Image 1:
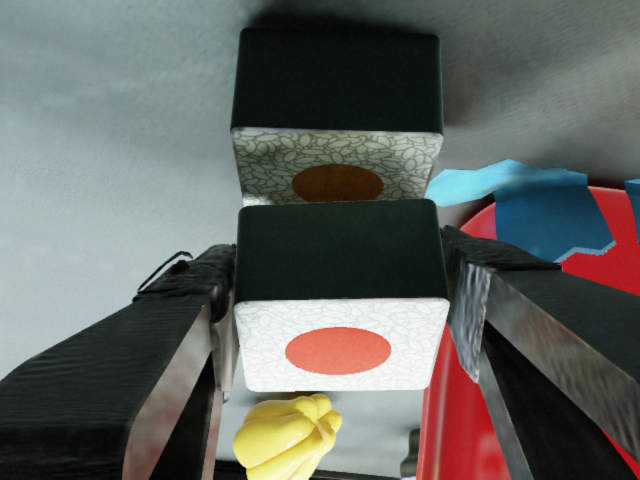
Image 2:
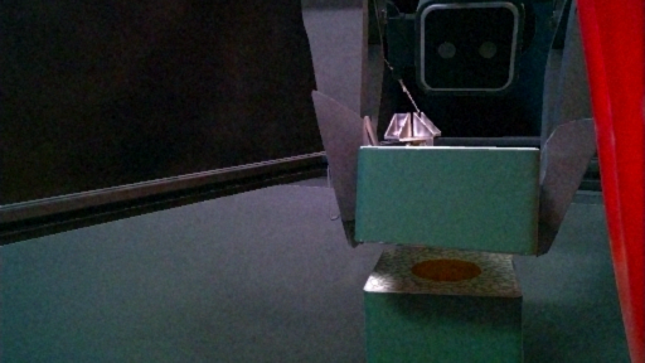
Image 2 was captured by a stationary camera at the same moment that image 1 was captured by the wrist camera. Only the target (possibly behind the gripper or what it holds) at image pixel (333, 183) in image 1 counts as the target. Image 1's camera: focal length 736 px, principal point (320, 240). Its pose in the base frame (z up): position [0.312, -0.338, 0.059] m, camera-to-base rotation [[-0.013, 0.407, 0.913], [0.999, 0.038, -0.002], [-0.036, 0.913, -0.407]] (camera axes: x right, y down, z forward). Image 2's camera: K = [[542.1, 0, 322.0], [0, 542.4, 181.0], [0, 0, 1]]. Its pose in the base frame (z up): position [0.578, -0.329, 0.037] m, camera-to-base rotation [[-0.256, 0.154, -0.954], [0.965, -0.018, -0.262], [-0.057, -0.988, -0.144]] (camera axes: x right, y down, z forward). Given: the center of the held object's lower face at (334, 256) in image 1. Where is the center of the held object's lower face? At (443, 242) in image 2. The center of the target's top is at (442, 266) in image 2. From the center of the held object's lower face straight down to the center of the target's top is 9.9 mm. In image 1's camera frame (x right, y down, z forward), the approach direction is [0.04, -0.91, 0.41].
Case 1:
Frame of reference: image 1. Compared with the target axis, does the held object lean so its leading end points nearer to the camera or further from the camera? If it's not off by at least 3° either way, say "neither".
further
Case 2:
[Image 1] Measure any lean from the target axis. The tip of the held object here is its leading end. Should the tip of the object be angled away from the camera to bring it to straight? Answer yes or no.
no
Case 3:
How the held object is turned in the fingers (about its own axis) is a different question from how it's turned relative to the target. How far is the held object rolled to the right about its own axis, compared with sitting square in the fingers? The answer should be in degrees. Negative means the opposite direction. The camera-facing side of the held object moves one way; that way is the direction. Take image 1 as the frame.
0
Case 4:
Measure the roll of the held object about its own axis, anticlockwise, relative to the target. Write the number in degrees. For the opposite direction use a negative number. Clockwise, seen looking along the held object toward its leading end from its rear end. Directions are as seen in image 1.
1
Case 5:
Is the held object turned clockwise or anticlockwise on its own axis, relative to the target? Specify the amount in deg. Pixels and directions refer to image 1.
1° anticlockwise
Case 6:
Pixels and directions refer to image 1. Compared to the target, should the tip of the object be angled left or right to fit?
Right.
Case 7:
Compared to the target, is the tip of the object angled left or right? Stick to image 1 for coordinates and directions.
Left.
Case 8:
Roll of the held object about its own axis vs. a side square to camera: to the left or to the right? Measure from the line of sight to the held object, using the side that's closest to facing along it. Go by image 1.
right
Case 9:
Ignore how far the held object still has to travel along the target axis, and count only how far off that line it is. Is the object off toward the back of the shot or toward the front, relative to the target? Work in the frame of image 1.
Toward the back
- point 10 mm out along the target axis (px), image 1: (332, 230)
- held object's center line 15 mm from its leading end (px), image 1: (338, 322)
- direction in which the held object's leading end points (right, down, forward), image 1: [-0.04, -0.82, 0.57]
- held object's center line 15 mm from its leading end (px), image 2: (446, 180)
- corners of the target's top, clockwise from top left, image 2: (383, 246), (511, 248), (524, 294), (360, 288)
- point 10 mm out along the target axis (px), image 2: (441, 229)
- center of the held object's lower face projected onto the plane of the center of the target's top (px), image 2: (444, 282)
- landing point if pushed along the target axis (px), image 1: (335, 212)
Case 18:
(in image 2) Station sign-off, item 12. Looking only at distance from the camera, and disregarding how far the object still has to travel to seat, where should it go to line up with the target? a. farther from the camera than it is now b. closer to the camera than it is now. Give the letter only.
a
